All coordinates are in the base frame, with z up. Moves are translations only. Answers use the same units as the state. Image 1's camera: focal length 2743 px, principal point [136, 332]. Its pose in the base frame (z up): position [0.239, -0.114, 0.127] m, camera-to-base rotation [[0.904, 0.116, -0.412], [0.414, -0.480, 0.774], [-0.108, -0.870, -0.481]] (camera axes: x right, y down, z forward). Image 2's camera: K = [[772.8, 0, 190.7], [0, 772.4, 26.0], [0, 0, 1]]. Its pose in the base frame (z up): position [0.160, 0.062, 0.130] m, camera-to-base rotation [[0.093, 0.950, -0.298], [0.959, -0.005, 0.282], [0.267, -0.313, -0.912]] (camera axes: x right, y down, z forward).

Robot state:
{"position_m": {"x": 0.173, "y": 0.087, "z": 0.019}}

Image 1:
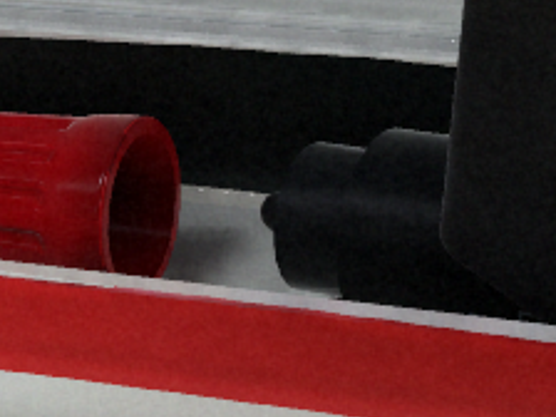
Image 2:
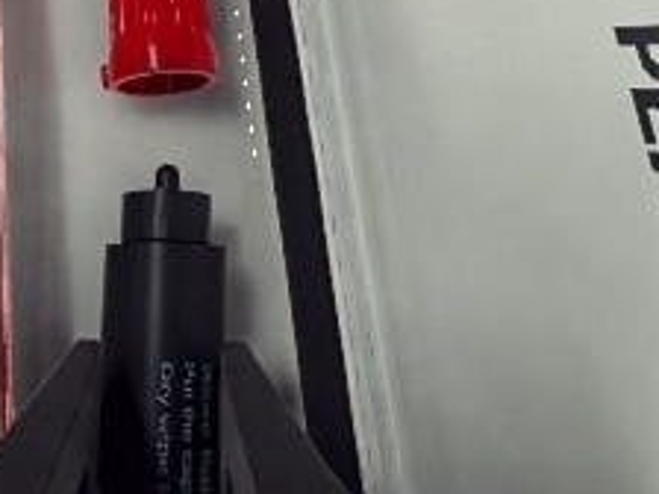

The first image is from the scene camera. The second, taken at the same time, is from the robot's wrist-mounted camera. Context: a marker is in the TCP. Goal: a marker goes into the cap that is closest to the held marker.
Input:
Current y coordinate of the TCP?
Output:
0.087 m
